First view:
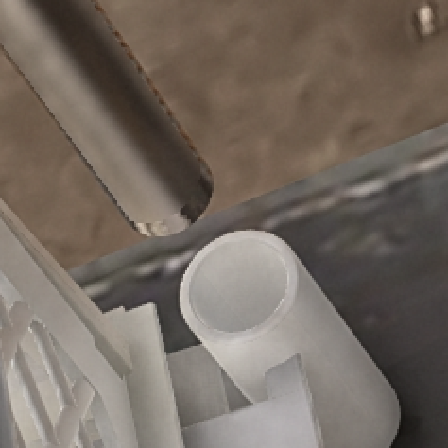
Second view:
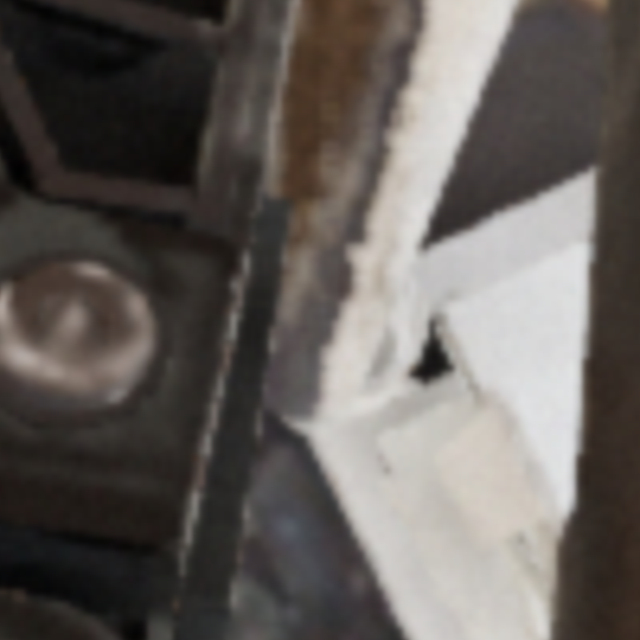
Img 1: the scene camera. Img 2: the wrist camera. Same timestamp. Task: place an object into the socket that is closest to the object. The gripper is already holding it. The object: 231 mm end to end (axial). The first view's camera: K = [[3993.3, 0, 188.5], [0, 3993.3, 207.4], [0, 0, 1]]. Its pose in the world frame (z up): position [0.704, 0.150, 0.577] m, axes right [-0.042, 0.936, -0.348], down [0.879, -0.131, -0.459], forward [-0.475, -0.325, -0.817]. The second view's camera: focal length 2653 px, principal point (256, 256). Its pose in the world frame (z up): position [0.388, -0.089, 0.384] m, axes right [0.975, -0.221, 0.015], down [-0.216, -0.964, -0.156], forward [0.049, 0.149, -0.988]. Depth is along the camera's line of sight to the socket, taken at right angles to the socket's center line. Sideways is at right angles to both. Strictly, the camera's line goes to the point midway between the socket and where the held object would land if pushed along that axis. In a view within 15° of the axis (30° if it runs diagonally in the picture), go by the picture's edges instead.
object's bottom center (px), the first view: (166, 191)
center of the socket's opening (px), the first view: (238, 285)
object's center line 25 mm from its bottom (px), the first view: (112, 116)
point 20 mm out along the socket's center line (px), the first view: (194, 227)
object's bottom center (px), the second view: (303, 356)
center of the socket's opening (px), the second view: (347, 320)
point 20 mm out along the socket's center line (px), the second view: (355, 298)
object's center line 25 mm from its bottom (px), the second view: (312, 320)
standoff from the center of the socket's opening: 19.3 mm
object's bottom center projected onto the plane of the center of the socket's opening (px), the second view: (298, 374)
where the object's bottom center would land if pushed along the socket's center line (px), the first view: (208, 247)
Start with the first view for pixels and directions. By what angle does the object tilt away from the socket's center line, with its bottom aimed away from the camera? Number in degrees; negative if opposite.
2
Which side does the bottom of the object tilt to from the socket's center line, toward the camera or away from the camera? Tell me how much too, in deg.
2 degrees away
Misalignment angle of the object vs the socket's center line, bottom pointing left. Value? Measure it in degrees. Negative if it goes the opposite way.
1
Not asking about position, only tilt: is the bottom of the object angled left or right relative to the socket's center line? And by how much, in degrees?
1 degree left
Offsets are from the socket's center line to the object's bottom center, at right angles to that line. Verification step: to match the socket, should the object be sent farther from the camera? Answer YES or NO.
NO
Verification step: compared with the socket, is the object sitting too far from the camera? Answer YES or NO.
YES
